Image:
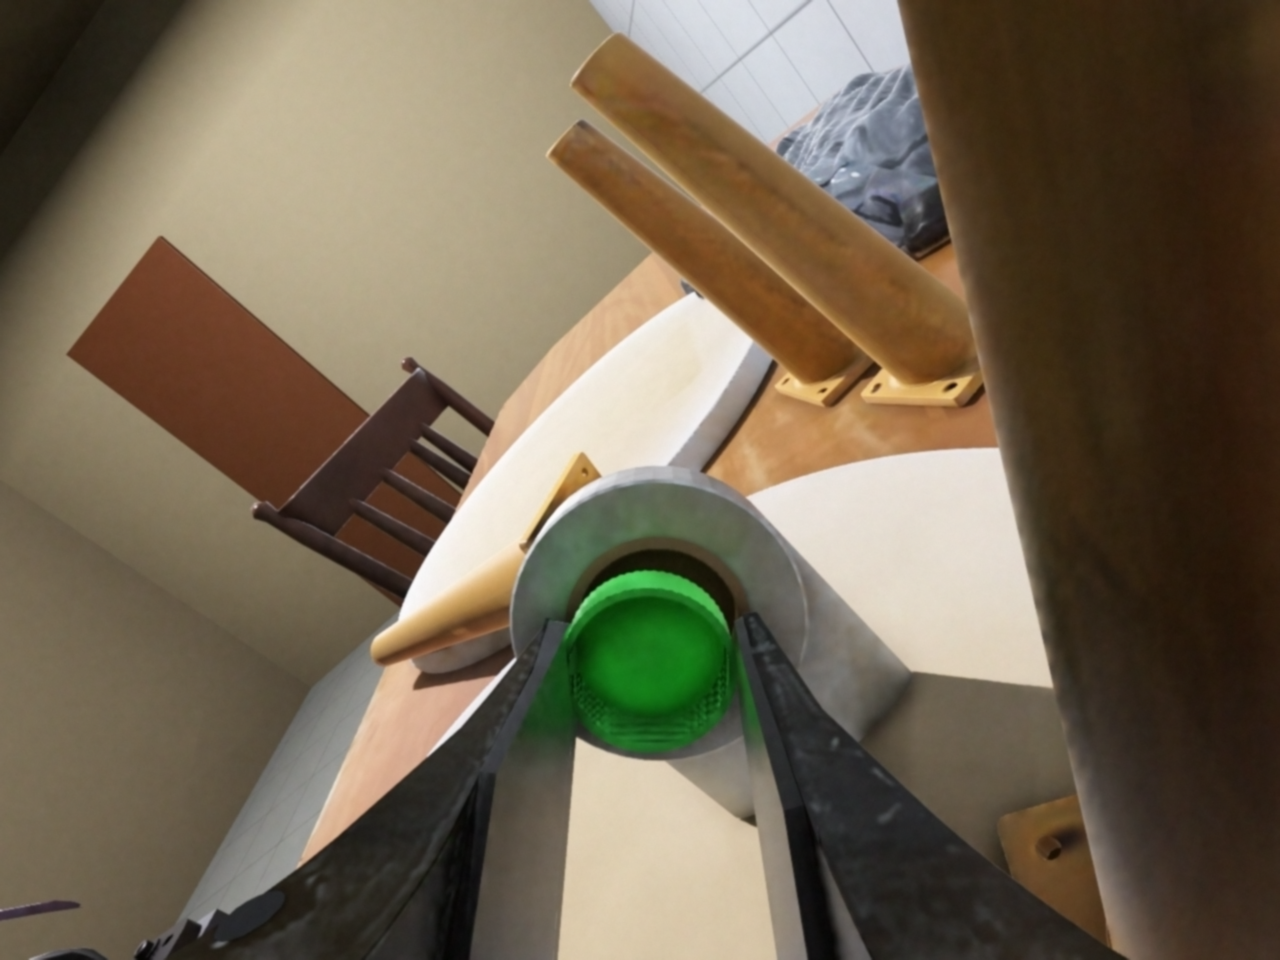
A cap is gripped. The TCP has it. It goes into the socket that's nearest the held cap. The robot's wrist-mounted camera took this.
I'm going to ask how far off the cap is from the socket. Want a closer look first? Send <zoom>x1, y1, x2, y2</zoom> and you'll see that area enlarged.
<zoom>480, 510, 780, 810</zoom>
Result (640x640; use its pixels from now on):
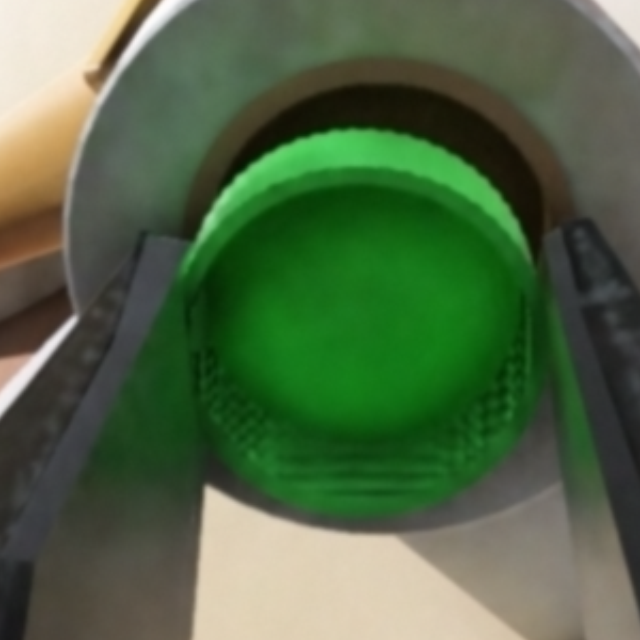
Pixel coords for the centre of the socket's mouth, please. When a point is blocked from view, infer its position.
x=379, y=249
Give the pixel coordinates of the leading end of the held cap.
x=361, y=286
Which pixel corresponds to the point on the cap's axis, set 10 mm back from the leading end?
x=360, y=336
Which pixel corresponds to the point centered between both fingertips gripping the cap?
x=356, y=221
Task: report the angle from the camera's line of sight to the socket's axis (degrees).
23°
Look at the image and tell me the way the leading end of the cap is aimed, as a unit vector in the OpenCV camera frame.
[0.02, -0.20, 0.98]
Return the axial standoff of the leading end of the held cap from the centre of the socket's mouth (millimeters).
3 mm
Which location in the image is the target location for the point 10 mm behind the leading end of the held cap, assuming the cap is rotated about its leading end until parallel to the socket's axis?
x=360, y=334
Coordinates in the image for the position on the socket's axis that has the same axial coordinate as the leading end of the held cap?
x=379, y=262
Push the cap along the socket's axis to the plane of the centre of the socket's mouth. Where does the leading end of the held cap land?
x=361, y=272
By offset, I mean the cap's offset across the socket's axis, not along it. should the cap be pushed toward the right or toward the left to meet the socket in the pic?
toward the right
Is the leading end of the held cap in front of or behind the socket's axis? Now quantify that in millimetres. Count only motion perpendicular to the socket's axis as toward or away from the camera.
Behind, 2 mm
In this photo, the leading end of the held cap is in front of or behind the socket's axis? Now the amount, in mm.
Behind, 2 mm
